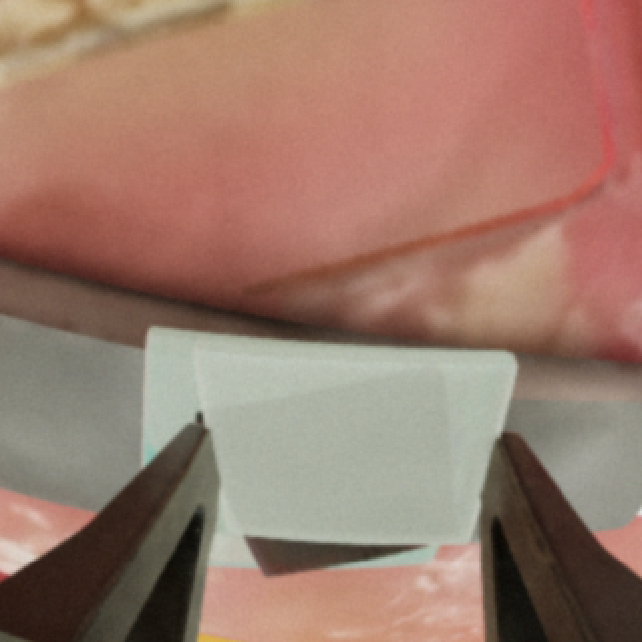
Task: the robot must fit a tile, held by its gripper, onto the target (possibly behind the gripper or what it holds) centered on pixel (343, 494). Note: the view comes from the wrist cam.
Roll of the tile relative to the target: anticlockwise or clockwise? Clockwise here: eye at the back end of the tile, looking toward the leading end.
clockwise

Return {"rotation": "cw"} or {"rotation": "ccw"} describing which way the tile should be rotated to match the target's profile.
{"rotation": "ccw"}

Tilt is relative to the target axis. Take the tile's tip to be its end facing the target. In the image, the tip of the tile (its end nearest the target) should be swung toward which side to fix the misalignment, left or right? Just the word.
left

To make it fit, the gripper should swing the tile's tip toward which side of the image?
Left

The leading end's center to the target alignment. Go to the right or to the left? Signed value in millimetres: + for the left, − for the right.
+3.3

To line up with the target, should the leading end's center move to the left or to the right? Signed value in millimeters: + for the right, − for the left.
-3.3

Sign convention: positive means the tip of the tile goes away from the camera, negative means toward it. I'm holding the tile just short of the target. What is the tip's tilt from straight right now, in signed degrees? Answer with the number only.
-3.4

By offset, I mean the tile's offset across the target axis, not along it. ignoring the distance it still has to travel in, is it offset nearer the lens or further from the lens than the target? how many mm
nearer the lens, 18.9 mm

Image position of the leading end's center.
[351, 457]

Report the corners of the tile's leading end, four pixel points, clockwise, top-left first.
[196, 338], [514, 352], [468, 533], [229, 522]

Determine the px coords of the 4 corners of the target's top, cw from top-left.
[192, 422], [445, 367], [458, 537], [264, 582]

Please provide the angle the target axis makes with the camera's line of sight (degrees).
47.6

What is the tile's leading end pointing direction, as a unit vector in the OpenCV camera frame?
[0.03, -0.36, 0.93]

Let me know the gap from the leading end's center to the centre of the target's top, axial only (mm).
8.2

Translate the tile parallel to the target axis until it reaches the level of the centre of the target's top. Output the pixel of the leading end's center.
[343, 429]
